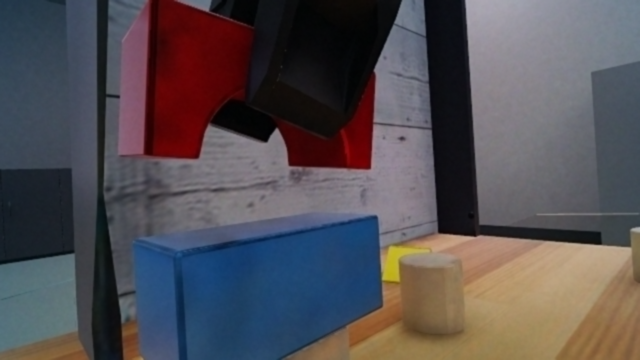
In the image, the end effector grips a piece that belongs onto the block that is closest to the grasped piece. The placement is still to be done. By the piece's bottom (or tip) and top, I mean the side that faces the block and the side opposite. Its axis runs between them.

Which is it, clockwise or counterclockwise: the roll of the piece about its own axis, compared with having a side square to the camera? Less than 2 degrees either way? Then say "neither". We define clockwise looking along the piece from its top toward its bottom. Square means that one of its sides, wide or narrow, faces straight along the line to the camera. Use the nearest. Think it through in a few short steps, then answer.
Across its bottom, its midline runs from [128, 156] to [338, 169]
Square to the camera, that would run from [134, 157] to [364, 169]
So it's rolled about 29° counterclockwise
=> counterclockwise
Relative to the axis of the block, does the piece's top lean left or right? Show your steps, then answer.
Bottom at [256, 164]
10 mm back along its center line: [258, 126]
If it were straight, that would be at [254, 127]
The difference has a component of 3.9 px right
At about 3.78 px/mm, that's 3.9 / 3.78 = 1.0 mm
Its top leans asin(1.0 / 10) = 6° that way, so its bottom points left
=> right
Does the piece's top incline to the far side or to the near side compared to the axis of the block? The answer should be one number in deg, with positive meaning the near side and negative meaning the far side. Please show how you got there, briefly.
If it were straight, the piece would be seen about 93° from end-on
It's seen about 91° from end-on
Its top leans 93 - 91 = 2° to the near side, so its bottom points to the far side
=> 2
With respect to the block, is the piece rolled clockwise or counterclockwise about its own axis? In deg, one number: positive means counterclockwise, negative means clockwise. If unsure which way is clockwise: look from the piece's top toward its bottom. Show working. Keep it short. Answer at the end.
Across its bottom, its midline runs from [128, 156] to [338, 169]
Matched to the block, that would run from [130, 156] to [335, 168]
So it's rolled about 3° clockwise
=> -3
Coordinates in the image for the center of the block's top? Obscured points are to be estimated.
[269, 224]
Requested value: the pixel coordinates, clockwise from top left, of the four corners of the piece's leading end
[116, 156], [144, 156], [372, 170], [311, 168]
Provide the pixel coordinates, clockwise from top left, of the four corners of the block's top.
[130, 238], [315, 211], [380, 214], [174, 252]
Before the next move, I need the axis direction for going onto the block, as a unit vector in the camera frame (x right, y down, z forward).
[0.06, 1.00, 0.00]
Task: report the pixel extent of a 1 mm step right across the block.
3.7
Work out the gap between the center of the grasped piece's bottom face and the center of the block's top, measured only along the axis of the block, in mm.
16.7 mm
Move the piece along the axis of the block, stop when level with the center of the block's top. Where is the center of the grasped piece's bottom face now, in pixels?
[260, 226]
